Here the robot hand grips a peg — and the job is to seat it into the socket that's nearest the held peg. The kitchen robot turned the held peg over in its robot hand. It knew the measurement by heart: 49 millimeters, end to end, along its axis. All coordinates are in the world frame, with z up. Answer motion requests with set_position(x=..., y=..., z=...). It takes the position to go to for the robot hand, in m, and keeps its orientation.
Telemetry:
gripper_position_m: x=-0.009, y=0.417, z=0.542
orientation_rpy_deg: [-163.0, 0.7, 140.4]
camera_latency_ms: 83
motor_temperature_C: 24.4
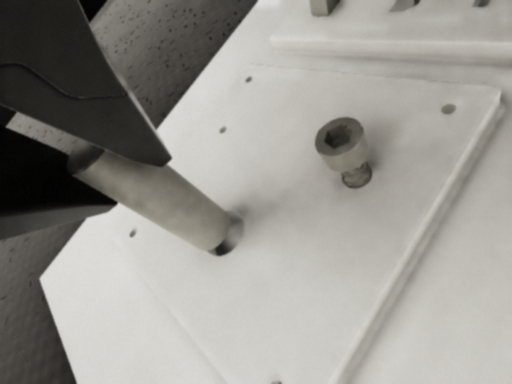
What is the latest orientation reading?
[-163.0, 0.7, 140.4]
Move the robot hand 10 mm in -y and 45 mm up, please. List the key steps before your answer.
Now at x=-0.009, y=0.417, z=0.542
Move by x=0.000, y=-0.010, z=0.045
x: -0.009 + 0.000 = -0.009
y: 0.417 - 0.010 = 0.407
z: 0.542 + 0.045 = 0.587
=> set_position(x=-0.009, y=0.407, z=0.587)
